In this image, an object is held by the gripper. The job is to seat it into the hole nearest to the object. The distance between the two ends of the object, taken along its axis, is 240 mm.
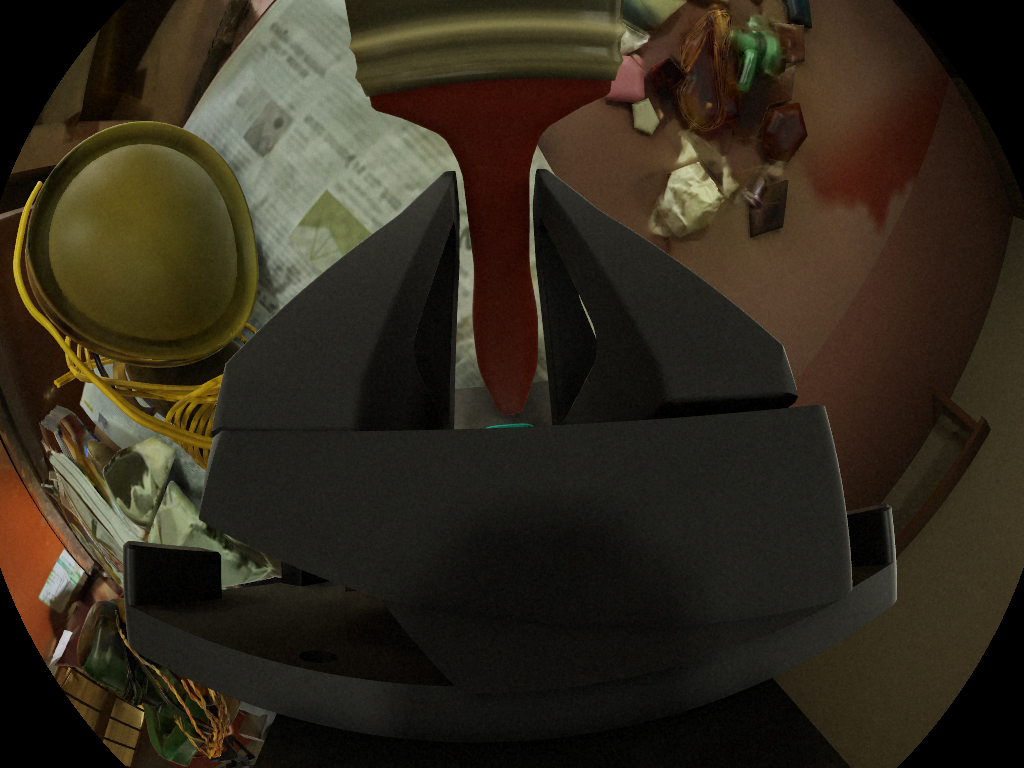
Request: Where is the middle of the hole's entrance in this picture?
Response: (508, 435)
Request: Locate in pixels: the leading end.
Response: (510, 412)
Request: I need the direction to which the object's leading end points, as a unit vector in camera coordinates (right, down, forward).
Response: [0.03, 0.56, 0.83]
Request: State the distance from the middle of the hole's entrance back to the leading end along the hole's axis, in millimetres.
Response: 3.2 mm
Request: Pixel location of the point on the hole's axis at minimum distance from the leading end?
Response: (507, 431)
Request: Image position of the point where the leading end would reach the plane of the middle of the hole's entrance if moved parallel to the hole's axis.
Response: (511, 416)
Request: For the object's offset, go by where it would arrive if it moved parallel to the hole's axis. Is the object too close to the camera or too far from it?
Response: Too far
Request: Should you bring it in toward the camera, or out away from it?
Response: In toward the camera
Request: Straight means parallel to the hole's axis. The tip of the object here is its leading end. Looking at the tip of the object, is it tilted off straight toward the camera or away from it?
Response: Away
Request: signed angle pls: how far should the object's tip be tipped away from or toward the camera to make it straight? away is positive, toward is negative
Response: -8°
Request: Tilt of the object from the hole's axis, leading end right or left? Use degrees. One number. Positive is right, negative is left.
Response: 0
